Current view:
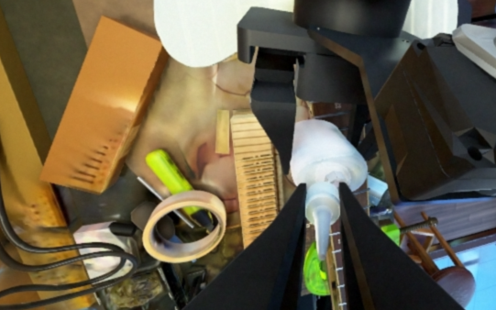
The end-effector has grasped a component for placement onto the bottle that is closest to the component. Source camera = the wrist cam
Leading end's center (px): [322, 197]
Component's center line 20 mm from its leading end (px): [322, 225]
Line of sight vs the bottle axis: 36 degrees
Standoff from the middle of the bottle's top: 5 mm
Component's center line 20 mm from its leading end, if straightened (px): [332, 227]
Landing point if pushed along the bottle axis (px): [320, 191]
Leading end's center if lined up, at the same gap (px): [341, 194]
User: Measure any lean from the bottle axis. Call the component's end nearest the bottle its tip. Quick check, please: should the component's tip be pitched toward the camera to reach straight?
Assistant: Yes
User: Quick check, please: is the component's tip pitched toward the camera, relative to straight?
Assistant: No
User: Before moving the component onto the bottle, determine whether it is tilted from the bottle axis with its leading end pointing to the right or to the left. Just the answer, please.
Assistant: Right
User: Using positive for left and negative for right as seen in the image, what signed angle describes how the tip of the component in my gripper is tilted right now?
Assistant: -10°
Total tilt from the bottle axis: 12 degrees
